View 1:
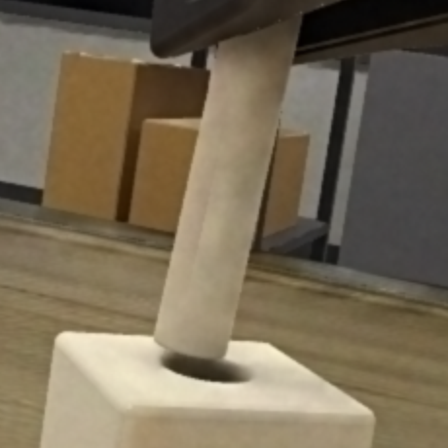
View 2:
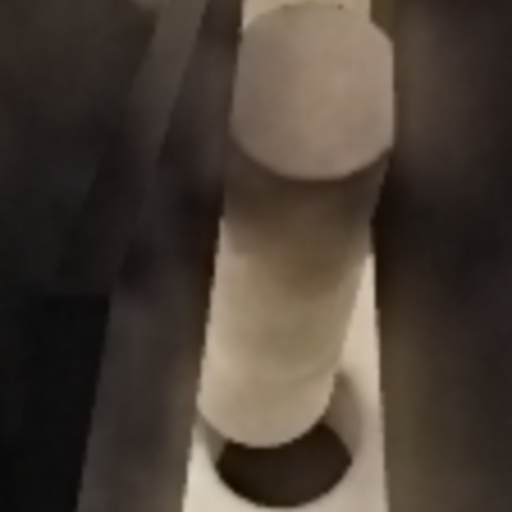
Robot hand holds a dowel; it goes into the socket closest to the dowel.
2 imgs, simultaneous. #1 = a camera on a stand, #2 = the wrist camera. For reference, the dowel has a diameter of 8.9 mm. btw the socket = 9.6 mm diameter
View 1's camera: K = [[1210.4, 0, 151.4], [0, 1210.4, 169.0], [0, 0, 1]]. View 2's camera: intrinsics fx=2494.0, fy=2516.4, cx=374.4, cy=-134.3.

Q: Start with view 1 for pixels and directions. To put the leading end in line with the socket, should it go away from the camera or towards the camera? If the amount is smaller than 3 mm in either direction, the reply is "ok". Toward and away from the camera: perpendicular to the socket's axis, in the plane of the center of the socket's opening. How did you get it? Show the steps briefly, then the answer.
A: View 1: leading end at (189, 348), socket at (207, 367)
View 2: leading end at (261, 377), socket at (281, 425)
Let g be the gap along the axis, d the offset away from view 1's camera, and s the offset to the right in view 1
s ≈ -2.5 mm
In view 1 it looks 1.9 mm out along the axis: 0.97 g + 0.25 d = 1.9
In view 2 it looks 3.0 mm out along the axis: 0.27 g + 0.76 d - 0.59 s = 3.0
Solving: g = 1.6 mm, d = 1.4 mm
So: ok
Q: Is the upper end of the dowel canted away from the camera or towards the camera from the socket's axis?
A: away
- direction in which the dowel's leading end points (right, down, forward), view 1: [-0.21, 0.97, 0.08]
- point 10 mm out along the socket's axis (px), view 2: (279, 379)
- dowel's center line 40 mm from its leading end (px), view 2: (302, 149)
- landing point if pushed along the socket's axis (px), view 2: (262, 384)
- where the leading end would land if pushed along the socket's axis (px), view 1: (187, 361)
